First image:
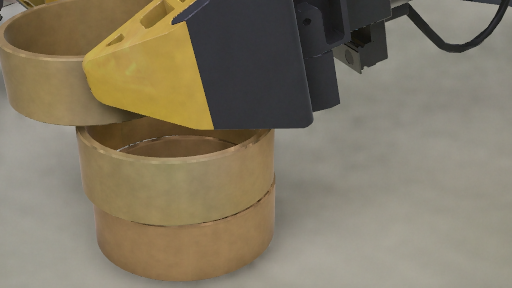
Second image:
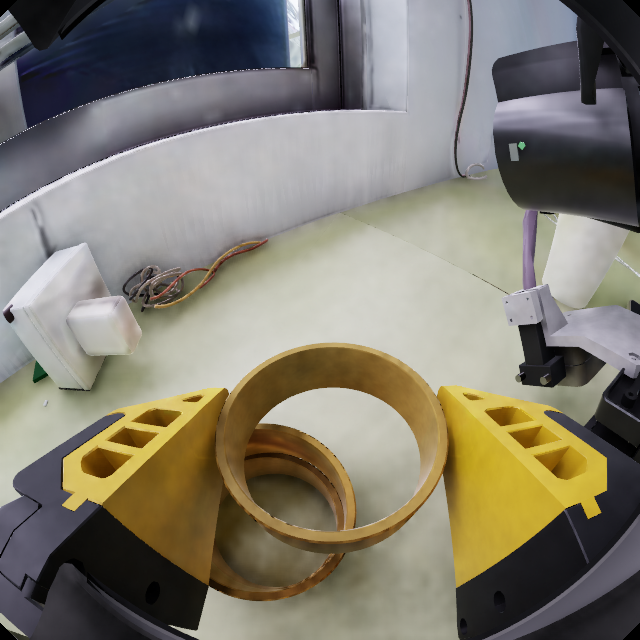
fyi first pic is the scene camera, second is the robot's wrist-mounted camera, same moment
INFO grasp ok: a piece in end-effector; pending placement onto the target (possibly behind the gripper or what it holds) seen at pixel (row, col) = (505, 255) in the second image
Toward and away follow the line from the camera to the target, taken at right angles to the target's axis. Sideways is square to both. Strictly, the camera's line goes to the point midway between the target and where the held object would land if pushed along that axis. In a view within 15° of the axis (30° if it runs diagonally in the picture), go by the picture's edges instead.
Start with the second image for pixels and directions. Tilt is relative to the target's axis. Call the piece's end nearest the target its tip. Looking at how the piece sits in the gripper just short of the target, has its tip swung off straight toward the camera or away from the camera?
Its tip has swung 3° toward the camera.

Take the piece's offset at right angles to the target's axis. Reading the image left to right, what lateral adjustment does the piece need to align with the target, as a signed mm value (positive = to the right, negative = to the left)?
-31.1 mm

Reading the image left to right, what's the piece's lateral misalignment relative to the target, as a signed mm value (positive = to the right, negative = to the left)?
+31.1 mm

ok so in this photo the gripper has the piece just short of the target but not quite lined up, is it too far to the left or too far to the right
too far to the right

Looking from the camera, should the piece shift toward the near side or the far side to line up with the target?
Near side
